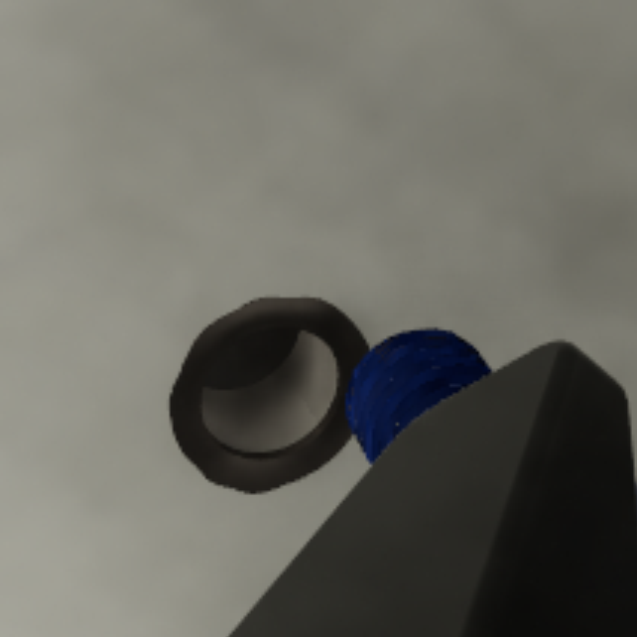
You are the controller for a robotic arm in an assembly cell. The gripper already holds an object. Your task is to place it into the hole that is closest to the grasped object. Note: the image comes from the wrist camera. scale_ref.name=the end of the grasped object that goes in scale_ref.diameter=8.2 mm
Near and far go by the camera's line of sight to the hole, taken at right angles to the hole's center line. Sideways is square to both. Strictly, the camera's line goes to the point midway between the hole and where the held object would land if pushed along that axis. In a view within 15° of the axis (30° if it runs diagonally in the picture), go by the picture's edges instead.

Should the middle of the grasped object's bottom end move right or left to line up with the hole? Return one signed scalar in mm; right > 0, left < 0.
-7.0

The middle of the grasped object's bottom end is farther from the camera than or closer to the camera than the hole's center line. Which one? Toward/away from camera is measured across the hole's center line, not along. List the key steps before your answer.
Leading end at (416, 392), hole at (272, 394)
Gap along the axis ≈ 12.5 mm
Pushed straight in, it lands at (351, 299)
Its miss has a component of 35.3 px closer to the camera
Scale that way ≈ 14.17 px/mm
Offset = 35.3 / 14.17 = 2.5 mm
Answer: Closer

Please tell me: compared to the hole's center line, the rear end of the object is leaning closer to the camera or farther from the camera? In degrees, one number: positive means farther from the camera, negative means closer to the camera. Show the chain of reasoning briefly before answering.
If it were straight, the object would be seen about 33° from end-on
It's seen about 28° from end-on
Its rear end leans 33 - 28 = 5° closer to the camera, so its leading end points farther from the camera
Answer: -5
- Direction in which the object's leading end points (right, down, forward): [-0.31, -0.19, 0.93]
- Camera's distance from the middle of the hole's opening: 13.7 cm
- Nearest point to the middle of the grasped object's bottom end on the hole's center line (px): (329, 495)
